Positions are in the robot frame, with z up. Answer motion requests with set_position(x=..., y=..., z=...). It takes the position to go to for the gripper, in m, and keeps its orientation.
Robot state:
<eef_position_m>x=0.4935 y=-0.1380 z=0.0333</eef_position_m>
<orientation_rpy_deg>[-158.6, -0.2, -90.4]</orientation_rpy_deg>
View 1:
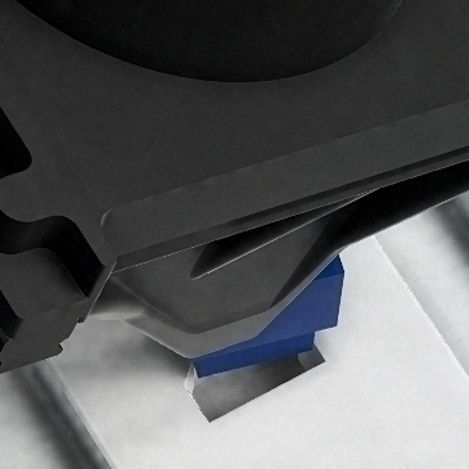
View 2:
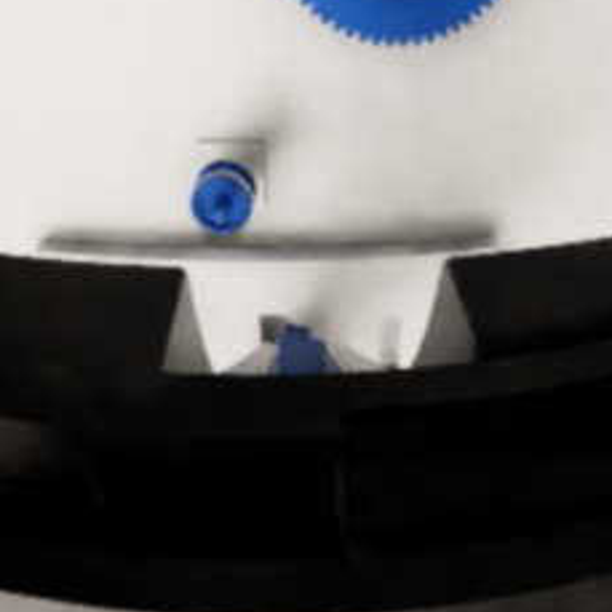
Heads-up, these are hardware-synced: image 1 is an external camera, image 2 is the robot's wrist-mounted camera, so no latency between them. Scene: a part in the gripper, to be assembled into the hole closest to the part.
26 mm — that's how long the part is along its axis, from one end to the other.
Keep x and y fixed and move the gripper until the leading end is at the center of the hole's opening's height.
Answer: set_position(x=0.4935, y=-0.1380, z=0.0328)
